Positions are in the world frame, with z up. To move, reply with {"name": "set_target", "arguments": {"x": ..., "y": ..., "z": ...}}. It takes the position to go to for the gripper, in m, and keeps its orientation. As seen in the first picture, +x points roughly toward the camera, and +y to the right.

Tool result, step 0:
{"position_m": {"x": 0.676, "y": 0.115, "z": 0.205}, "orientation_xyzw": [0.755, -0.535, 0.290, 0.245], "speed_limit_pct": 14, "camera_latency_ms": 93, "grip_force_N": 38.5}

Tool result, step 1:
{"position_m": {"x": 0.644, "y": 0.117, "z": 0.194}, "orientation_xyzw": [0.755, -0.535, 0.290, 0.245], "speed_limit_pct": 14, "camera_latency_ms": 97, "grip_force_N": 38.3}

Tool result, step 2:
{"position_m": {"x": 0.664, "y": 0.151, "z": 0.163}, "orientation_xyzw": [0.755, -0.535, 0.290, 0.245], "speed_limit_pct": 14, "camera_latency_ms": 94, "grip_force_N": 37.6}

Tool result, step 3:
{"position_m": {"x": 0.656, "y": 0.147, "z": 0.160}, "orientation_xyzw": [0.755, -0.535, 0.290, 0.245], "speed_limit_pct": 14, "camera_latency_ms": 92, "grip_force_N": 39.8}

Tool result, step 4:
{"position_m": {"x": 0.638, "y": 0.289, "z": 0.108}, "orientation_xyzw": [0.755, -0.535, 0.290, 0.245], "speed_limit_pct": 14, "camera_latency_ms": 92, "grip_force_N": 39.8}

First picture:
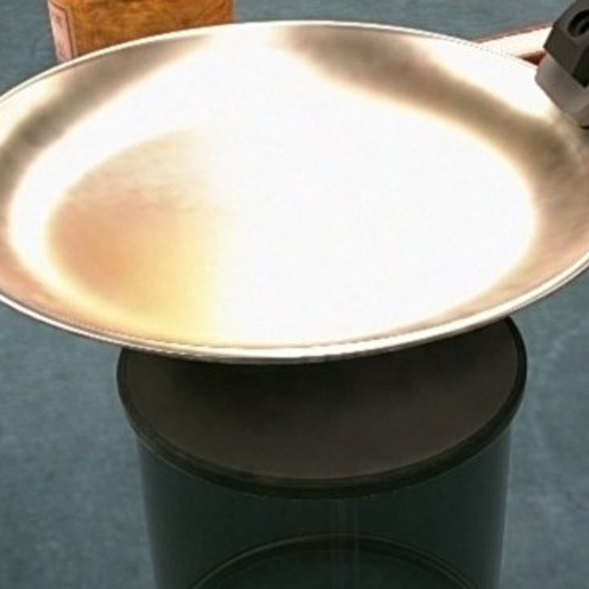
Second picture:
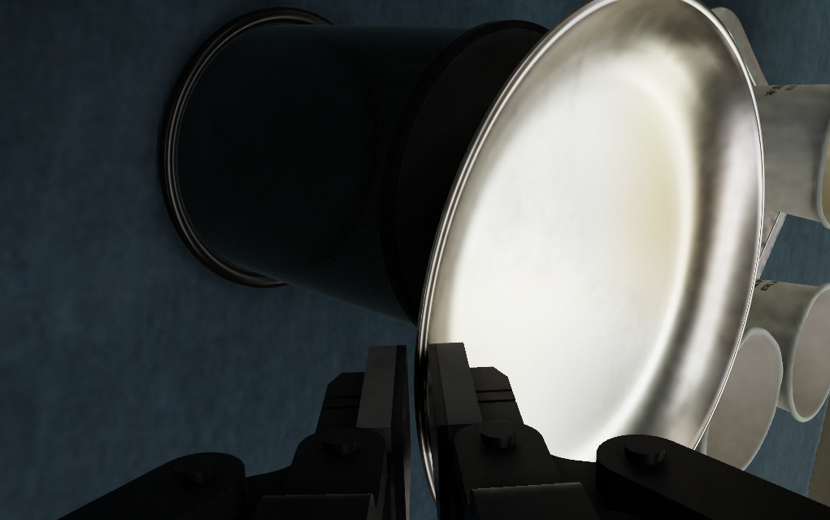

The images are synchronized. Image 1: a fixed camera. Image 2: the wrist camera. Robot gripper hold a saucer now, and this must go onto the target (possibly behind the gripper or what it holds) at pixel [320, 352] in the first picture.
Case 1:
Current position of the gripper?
{"x": 0.638, "y": 0.289, "z": 0.108}
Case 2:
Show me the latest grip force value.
39.8 N
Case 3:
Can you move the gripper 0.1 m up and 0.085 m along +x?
{"name": "set_target", "arguments": {"x": 0.723, "y": 0.289, "z": 0.208}}
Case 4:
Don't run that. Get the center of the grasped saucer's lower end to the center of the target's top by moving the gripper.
{"name": "set_target", "arguments": {"x": 0.656, "y": 0.297, "z": 0.086}}
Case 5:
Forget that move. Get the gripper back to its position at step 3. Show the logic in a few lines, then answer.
Now at {"x": 0.638, "y": 0.289, "z": 0.108}
Move by {"x": 0.018, "y": -0.142, "z": 0.052}
x: 0.638 + 0.018 = 0.656
y: 0.289 - 0.142 = 0.147
z: 0.108 + 0.052 = 0.160
So: {"name": "set_target", "arguments": {"x": 0.656, "y": 0.147, "z": 0.160}}
